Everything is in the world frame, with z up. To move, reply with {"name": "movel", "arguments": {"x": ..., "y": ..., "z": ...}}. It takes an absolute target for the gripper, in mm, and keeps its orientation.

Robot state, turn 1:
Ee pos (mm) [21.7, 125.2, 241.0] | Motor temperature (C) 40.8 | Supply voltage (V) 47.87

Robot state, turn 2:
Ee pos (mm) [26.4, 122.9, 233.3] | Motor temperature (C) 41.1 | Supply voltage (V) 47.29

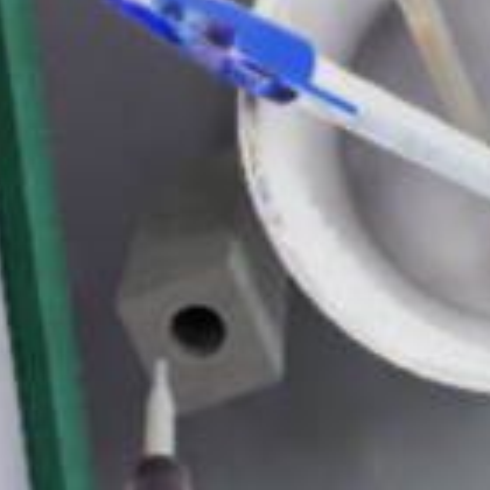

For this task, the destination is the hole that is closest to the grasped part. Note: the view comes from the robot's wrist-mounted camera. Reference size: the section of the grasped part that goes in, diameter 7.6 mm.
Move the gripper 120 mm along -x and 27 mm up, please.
{"name": "movel", "arguments": {"x": -93.6, "y": 122.9, "z": 260.3}}
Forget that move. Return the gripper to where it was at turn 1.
{"name": "movel", "arguments": {"x": 21.7, "y": 125.2, "z": 241.0}}
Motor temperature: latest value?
41.1 C
